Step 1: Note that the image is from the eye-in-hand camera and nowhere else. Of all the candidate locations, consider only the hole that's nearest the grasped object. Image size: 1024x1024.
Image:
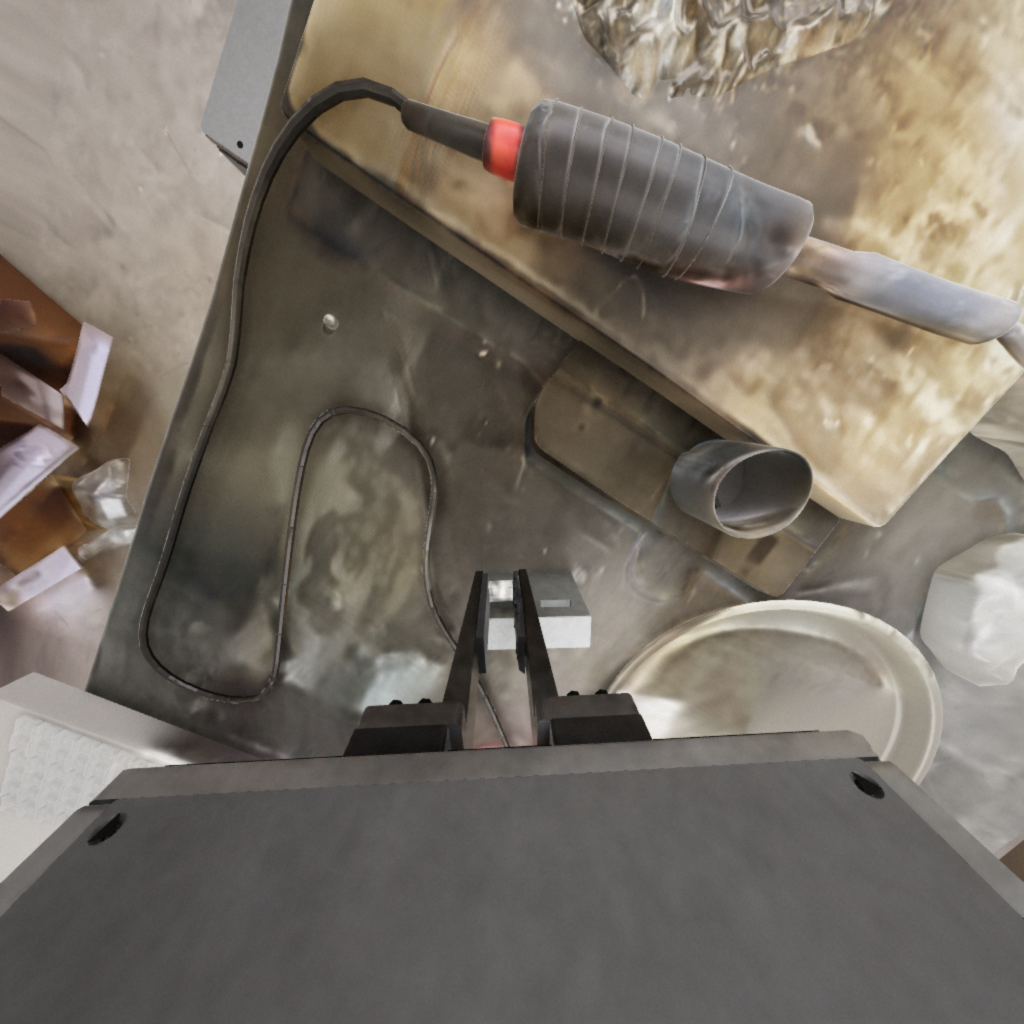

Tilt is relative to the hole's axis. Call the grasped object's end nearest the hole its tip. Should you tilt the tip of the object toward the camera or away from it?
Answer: toward
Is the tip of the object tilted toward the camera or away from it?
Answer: away
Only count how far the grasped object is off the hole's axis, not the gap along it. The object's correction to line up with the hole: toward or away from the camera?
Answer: Away
